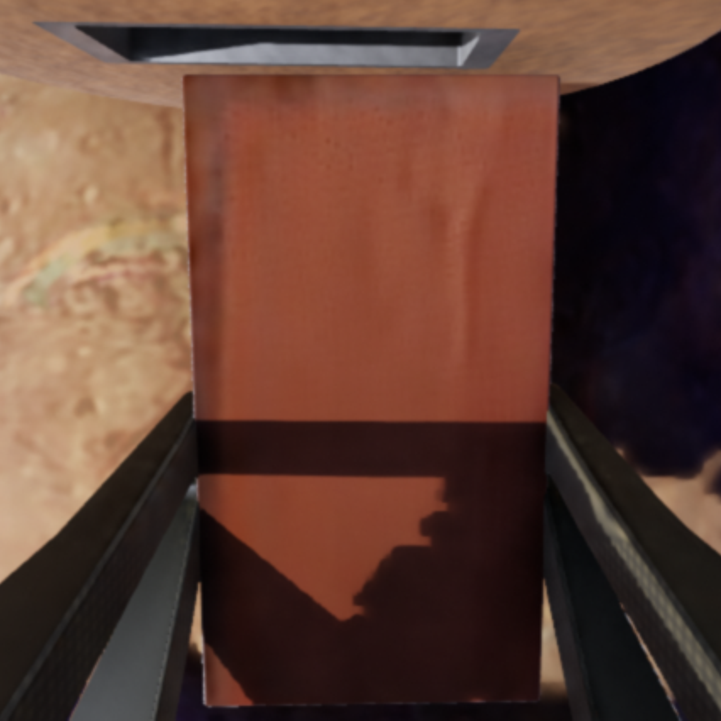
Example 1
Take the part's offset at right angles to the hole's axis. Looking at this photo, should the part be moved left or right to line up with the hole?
It should be moved left.
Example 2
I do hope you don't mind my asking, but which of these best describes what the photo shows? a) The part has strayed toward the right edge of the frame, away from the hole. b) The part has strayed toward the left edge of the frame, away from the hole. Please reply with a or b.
a
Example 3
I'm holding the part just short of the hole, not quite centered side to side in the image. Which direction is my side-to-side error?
Rightward.
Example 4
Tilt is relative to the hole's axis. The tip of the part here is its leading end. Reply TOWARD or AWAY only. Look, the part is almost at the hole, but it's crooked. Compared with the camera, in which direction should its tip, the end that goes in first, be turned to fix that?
AWAY
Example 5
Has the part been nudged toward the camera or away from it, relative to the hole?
Away from it
